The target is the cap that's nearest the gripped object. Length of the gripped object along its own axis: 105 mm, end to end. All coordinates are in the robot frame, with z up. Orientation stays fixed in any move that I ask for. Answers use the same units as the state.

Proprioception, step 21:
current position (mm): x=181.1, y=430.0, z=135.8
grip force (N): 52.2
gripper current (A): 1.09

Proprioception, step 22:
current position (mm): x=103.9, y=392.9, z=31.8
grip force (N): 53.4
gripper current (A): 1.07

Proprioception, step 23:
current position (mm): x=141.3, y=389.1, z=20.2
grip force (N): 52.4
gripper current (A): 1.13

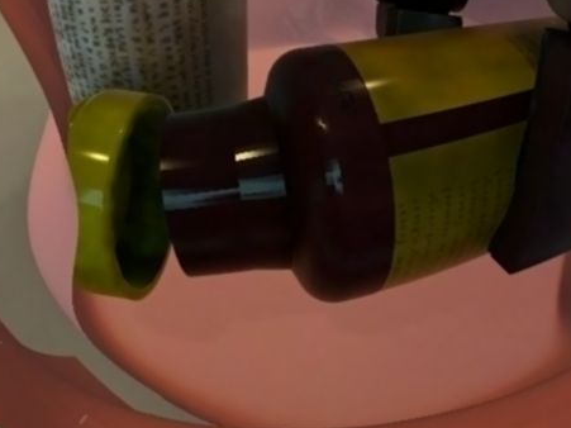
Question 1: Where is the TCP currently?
x=141.3, y=389.1, z=20.2
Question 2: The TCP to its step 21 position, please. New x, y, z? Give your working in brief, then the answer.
Now at x=141.3, y=389.1, z=20.2
Move by x=39.8, y=40.9, z=115.6
x: 141.3 + 39.8 = 181.1
y: 389.1 + 40.9 = 430.0
z: 20.2 + 115.6 = 135.8
Answer: x=181.1, y=430.0, z=135.8
